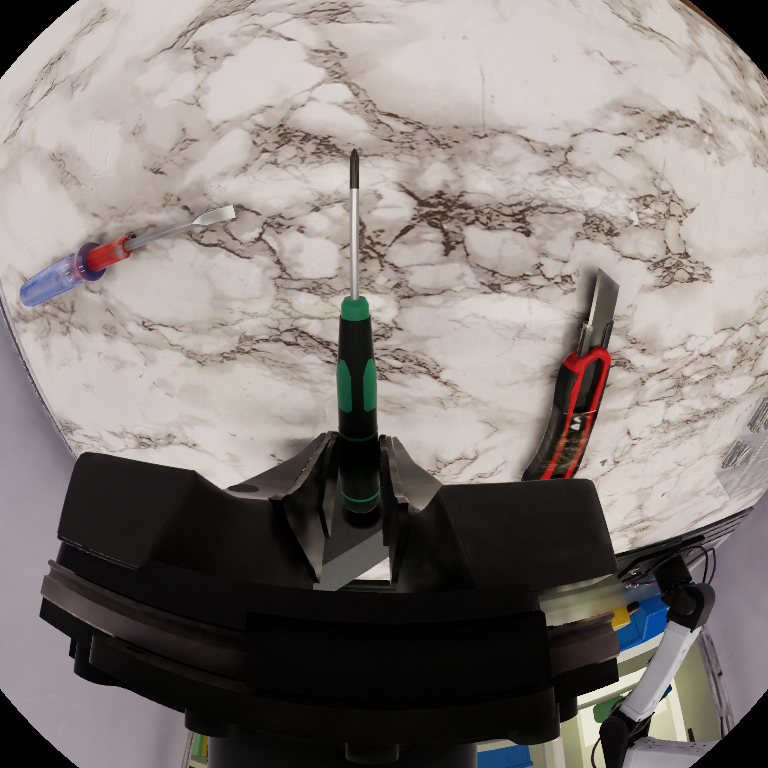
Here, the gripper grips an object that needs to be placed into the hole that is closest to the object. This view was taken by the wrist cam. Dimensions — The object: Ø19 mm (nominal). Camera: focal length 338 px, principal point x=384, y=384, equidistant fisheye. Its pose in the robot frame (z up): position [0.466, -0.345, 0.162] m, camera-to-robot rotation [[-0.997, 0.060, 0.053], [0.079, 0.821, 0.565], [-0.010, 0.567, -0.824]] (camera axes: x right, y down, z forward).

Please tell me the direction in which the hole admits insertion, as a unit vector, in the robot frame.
[0.09, 1.00, 0.00]
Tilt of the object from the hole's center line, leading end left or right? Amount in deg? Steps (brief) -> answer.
Leading end at x=361, y=501
50 mm back along its center line: x=357, y=424
If it were straight, that would be at x=356, y=428
The difference has a component of 2.1 px right
At about 2.46 px/mm, that's 2.1 / 2.46 = 0.9 mm
Its back end leans asin(0.9 / 50) = 1° that way, so its leading end points left
So: 1° left
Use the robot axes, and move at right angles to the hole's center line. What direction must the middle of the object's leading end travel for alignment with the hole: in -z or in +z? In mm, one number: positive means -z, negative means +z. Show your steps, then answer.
Move right ≈ 0.3 mm, along [-0.99, 0.09, -0.11]
Move away from the camera ≈ 1.7 mm, along [0.11, -0.01, -0.99]
z: 0.3 × -0.11 + 1.7 × -0.99 = -1.7 mm
So: 1.7
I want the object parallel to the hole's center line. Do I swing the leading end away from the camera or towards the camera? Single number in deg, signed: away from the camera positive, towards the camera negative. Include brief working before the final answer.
If it were straight, the object would be seen about 36° from end-on
It's seen about 39° from end-on
Its back end leans 39 - 36 = 3° away from the camera, so its leading end points towards the camera
So: 3
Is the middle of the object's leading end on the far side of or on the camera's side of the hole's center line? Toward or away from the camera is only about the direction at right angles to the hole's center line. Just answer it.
Camera's side
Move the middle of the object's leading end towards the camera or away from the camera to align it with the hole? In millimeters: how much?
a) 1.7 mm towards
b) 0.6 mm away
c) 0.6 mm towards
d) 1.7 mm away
d
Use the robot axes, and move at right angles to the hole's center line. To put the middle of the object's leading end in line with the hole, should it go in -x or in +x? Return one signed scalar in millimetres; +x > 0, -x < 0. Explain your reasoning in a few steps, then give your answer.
Move right ≈ 0.3 mm, along [-0.99, 0.09, -0.11]
Move away from the camera ≈ 1.7 mm, along [0.11, -0.01, -0.99]
x: 0.3 × -0.99 + 1.7 × 0.11 = -0.1 mm
So: -0.1
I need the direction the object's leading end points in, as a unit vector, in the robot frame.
[0.10, 0.99, 0.05]
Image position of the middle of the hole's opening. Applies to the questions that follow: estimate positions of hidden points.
x=362, y=511
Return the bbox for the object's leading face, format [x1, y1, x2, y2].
[344, 489, 377, 514]
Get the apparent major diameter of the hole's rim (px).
38
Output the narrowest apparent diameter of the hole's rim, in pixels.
31
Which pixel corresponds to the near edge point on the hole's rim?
x=363, y=527
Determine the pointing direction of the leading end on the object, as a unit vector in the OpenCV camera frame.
[-0.02, 0.85, 0.52]
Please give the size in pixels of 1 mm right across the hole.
1.9
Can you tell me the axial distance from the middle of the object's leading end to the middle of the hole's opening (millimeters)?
12.1
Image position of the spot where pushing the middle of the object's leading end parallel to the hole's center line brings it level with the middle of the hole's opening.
x=362, y=514
